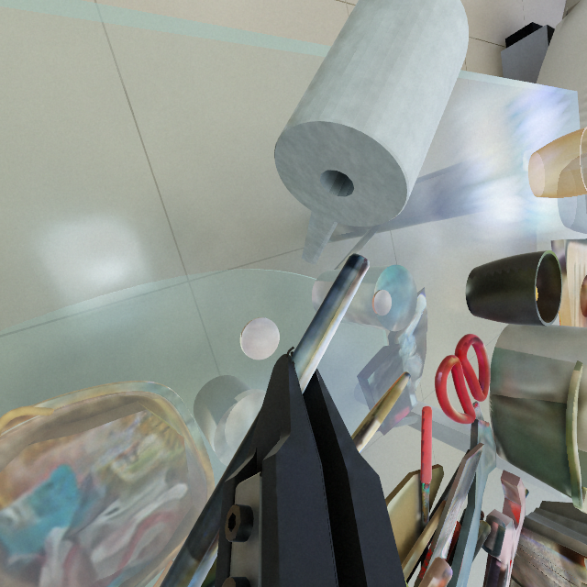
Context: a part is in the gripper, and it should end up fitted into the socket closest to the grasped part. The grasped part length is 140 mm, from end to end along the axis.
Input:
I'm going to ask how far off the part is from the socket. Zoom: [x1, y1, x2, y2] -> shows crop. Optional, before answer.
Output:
[260, 120, 510, 370]
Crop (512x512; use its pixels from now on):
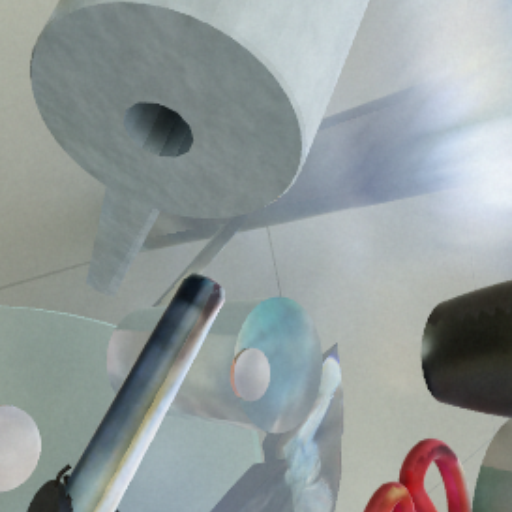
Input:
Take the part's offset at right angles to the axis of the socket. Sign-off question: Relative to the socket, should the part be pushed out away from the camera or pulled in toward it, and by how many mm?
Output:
In toward the camera, 3.1 mm
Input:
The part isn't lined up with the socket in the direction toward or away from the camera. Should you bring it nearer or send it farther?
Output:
Nearer
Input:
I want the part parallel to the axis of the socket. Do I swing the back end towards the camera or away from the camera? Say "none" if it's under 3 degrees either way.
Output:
towards
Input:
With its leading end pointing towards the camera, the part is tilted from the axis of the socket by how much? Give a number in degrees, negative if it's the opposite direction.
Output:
16
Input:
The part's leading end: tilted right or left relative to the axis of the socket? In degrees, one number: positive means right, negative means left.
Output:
4
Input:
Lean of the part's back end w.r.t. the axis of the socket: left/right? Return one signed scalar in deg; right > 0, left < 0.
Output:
-4
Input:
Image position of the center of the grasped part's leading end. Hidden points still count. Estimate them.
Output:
(209,279)
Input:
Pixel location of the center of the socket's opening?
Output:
(157,131)
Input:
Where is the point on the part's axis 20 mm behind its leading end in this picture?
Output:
(145,395)
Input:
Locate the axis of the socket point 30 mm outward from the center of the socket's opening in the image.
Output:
(77,295)
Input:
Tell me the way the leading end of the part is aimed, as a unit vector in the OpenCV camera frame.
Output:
[0.48, -0.88, -0.04]
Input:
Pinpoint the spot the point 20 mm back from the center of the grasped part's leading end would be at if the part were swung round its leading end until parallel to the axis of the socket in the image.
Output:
(158,397)
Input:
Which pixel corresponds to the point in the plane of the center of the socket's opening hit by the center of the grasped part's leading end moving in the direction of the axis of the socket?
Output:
(249,183)
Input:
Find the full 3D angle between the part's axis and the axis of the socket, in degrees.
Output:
17
